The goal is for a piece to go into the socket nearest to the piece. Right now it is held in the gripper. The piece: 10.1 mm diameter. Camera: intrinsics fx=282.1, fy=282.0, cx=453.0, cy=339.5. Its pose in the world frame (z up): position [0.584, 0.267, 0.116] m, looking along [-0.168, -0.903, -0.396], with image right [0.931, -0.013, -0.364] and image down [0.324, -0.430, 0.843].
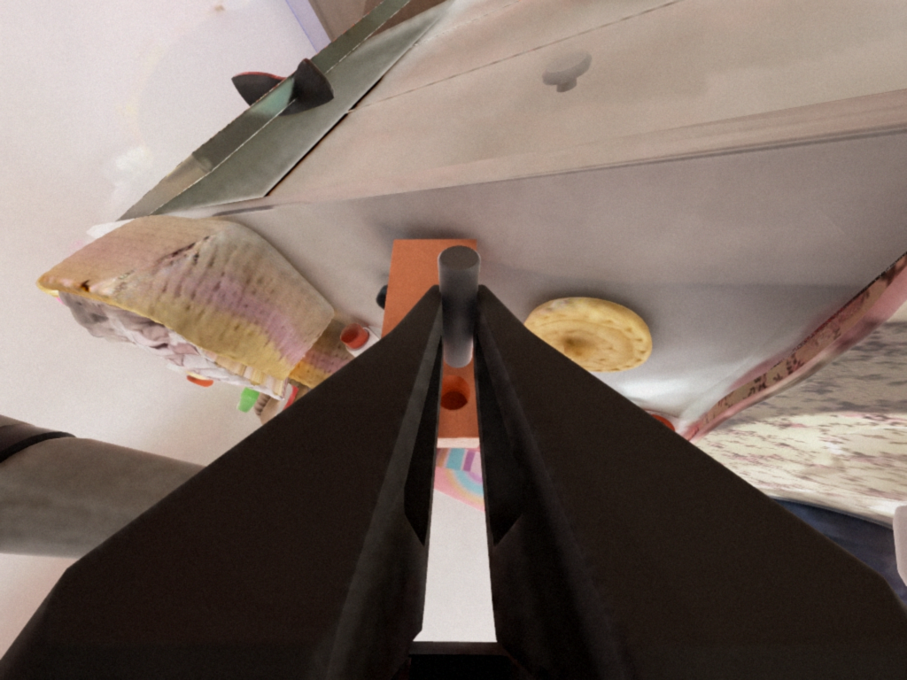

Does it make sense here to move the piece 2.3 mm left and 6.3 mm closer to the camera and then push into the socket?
Not yet. Tilt the piece's rear end 10° closer to the camera, pivoting on its leading end. Then make that move, and slide it straight in.
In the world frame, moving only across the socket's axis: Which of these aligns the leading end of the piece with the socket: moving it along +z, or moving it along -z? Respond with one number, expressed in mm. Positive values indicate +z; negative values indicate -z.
6.7
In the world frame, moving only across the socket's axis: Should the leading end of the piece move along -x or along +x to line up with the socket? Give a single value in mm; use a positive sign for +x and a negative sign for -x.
0.3
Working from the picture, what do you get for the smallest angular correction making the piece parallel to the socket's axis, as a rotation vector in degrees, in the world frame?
[10, 0, -3]
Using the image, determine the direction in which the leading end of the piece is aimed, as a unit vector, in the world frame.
[0.05, -0.98, 0.17]
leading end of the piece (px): (457, 357)
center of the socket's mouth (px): (452, 392)
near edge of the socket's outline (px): (453, 410)
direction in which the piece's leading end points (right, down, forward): [0.00, 0.58, 0.81]
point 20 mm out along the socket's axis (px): (451, 377)
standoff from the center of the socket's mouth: 23.9 mm
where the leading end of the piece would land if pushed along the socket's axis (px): (457, 378)
